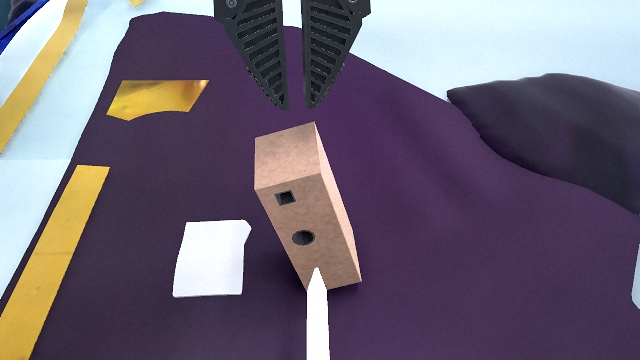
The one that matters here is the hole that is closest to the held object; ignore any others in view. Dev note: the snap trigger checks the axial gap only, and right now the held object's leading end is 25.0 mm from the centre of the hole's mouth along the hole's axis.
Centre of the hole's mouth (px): (303, 237)
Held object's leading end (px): (316, 268)
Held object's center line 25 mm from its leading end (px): (317, 307)
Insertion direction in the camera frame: [-0.09, -0.67, 0.74]
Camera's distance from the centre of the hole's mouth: 26.2 cm
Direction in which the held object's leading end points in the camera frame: [-0.02, -0.50, 0.87]
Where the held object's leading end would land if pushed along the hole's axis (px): (312, 228)
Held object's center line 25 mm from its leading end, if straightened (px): (321, 315)
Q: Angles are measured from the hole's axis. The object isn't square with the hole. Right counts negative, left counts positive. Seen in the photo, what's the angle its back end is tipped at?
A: 3°
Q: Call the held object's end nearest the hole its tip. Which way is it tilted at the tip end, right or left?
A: right
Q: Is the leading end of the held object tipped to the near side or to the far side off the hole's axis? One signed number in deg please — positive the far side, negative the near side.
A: 12
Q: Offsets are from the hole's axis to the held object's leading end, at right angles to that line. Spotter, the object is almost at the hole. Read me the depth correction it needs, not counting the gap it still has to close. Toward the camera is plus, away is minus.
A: -6.2 mm
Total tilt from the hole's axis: 13 deg
